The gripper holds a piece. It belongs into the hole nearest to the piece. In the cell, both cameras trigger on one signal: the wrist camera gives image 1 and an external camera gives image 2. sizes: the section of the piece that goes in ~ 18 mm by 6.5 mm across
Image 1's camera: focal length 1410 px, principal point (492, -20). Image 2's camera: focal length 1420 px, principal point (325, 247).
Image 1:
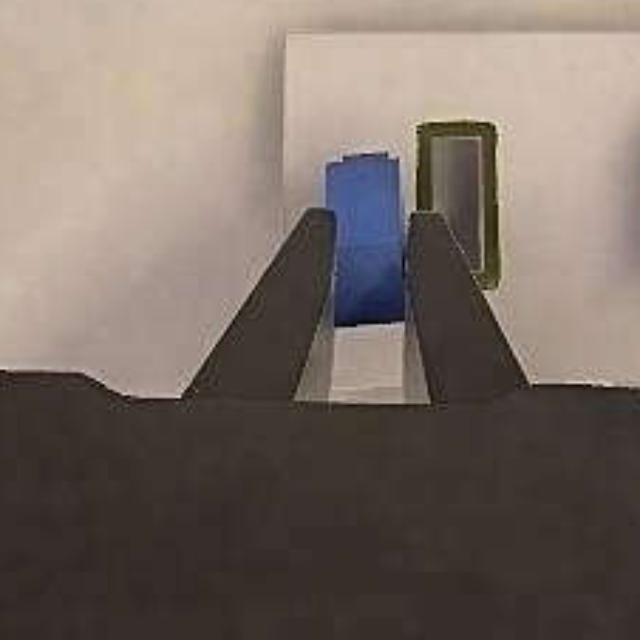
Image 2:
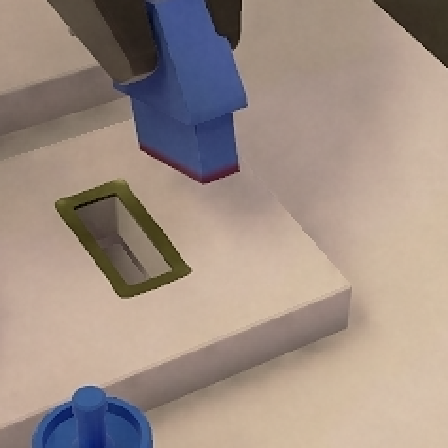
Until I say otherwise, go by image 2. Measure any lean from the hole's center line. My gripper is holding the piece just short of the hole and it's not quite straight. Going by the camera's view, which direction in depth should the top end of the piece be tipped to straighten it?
Toward the camera
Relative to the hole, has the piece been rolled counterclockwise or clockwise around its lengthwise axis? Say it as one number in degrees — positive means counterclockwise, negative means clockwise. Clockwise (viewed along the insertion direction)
+5.5
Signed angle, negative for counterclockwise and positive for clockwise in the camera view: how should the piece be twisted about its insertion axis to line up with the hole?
5.5°
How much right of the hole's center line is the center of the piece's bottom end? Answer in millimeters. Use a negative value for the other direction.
+10
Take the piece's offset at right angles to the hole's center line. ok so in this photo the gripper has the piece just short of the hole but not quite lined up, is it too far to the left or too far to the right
too far to the right
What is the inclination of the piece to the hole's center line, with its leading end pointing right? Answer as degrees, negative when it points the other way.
+6.4
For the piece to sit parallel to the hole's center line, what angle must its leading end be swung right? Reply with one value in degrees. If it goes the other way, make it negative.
-6.4
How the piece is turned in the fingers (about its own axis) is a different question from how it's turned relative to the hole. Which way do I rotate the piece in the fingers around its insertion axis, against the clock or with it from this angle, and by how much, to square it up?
With the clock, 8.0°
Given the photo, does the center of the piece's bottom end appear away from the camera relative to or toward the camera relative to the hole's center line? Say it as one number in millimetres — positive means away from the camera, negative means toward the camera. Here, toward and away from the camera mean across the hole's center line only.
+7
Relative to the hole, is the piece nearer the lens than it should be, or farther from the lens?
Farther
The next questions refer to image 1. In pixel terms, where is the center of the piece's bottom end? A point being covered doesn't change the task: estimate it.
(372, 217)
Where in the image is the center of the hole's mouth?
(457, 203)
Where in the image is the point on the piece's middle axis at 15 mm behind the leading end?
(369, 252)
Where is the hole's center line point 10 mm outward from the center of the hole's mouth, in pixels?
(461, 202)
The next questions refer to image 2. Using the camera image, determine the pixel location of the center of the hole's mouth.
(122, 237)
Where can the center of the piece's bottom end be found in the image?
(188, 160)
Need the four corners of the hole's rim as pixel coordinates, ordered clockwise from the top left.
(71, 207), (116, 191), (175, 269), (128, 287)
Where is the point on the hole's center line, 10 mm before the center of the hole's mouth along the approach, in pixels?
(119, 186)
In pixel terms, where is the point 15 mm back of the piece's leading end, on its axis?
(175, 64)
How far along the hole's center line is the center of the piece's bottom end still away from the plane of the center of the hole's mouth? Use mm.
9 mm
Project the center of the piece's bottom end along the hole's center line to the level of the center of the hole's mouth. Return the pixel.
(188, 205)
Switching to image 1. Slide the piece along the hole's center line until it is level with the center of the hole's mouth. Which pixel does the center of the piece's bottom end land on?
(373, 217)
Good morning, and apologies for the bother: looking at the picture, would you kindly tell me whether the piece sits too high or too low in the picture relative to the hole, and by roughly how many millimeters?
Too low, by 2 mm
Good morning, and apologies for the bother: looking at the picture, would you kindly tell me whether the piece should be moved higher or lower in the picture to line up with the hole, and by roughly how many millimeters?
Higher, by 2 mm
